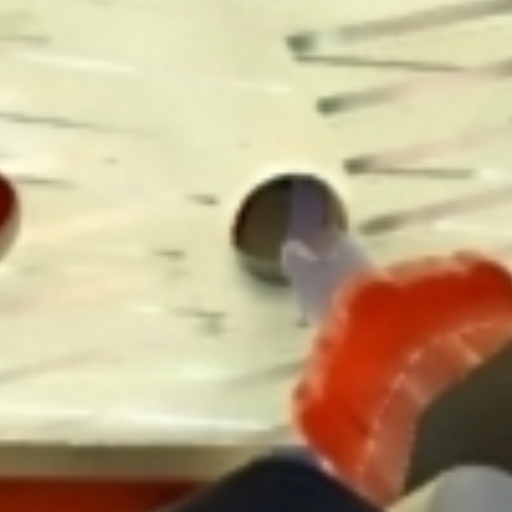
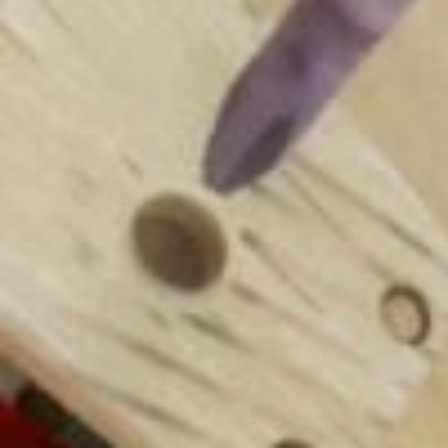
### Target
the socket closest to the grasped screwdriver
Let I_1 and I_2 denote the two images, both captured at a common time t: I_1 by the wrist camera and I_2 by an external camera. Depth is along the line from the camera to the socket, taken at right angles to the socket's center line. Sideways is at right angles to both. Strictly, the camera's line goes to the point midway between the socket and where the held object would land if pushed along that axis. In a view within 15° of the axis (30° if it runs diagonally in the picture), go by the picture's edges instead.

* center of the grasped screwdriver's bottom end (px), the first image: [303, 251]
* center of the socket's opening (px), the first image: [290, 229]
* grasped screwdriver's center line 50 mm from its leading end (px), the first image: [411, 364]
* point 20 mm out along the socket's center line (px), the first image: [325, 286]
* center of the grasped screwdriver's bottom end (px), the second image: [215, 180]
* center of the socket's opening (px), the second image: [181, 240]
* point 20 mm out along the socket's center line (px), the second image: [231, 183]
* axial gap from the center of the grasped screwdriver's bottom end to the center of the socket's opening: 14.4 mm
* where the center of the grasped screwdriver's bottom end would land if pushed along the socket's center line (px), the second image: [180, 222]
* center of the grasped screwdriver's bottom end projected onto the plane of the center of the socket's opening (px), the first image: [279, 212]

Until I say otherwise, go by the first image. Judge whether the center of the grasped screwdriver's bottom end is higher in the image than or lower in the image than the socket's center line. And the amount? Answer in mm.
higher, 2.5 mm

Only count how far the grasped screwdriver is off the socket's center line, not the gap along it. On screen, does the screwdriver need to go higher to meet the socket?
No

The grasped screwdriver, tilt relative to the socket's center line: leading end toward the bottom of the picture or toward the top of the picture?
down

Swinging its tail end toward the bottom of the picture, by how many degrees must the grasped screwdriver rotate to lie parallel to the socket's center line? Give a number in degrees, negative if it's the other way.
8
